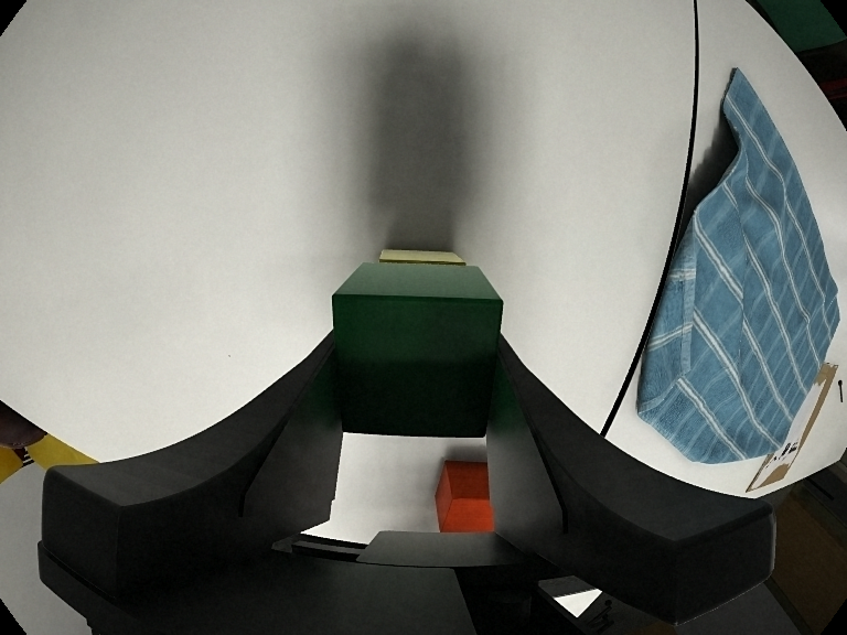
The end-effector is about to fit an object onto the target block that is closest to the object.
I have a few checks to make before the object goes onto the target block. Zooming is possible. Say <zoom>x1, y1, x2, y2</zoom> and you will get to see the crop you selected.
<zoom>280, 220, 510, 450</zoom>
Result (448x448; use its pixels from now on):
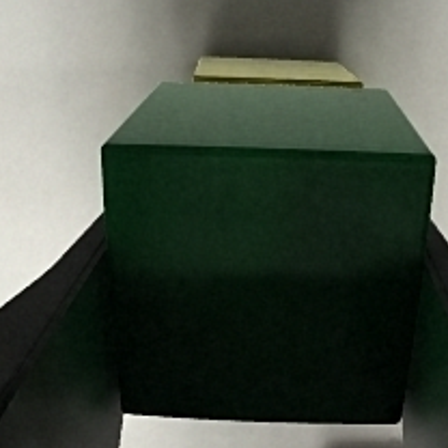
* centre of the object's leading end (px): [270, 193]
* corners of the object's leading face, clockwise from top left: [158, 80], [389, 88], [371, 294], [163, 286]
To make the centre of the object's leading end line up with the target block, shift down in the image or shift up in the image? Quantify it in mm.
down, 6.2 mm
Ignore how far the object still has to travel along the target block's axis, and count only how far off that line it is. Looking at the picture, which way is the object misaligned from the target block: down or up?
Up
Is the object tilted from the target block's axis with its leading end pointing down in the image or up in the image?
up
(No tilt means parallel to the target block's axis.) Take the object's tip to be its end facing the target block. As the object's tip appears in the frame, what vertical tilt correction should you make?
Tip tilted down
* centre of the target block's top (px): [275, 162]
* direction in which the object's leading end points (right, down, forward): [0.01, -0.34, 0.94]
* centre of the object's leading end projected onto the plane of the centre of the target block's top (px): [260, 142]
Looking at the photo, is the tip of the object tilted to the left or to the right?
To the right.
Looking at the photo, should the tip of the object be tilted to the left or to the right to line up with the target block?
To the left.
